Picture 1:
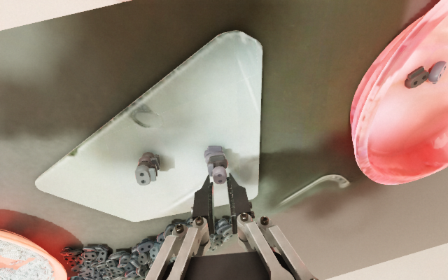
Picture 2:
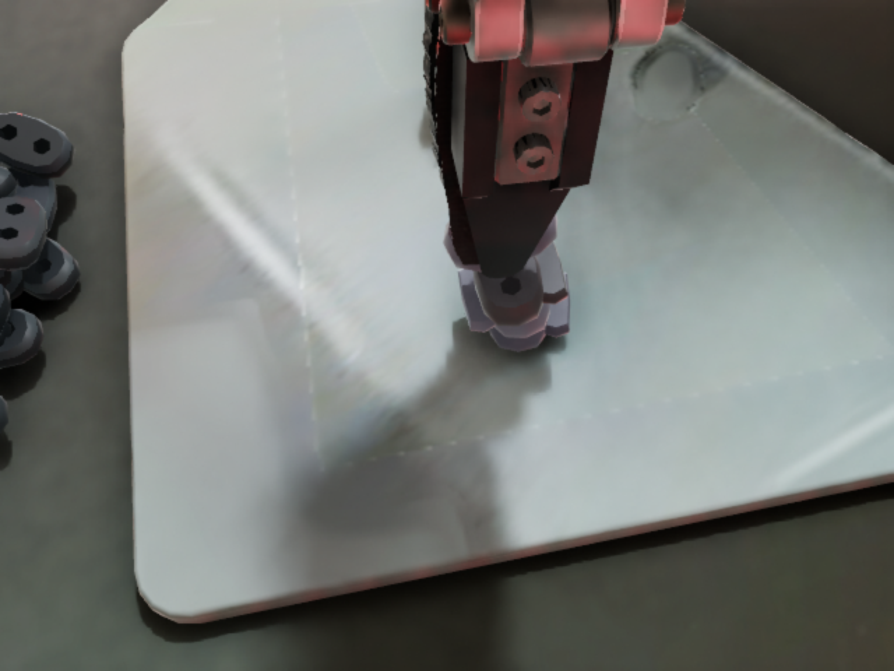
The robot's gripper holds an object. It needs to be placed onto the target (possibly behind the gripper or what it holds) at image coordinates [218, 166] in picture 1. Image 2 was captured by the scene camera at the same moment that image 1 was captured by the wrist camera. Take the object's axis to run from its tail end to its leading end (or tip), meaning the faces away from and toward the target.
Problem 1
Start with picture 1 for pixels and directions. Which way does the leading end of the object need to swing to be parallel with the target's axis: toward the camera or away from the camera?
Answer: away
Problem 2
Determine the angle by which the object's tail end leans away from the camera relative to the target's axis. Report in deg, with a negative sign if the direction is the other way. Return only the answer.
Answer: 8
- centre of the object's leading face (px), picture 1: [219, 172]
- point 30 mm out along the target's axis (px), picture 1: [223, 188]
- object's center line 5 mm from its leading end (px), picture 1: [219, 176]
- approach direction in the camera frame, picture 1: [-0.17, -0.53, 0.83]
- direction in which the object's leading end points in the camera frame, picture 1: [-0.08, -0.66, 0.74]
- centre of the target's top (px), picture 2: [506, 267]
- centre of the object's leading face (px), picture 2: [504, 242]
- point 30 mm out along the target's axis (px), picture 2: [499, 176]
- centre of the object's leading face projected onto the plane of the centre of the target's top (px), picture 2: [506, 267]
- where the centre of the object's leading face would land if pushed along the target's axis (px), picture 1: [218, 166]
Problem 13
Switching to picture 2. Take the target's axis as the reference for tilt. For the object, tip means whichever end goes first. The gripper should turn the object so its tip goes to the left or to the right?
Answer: So the tip goes to the left.
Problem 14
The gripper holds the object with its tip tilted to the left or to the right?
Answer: The tip is tilted to the right.
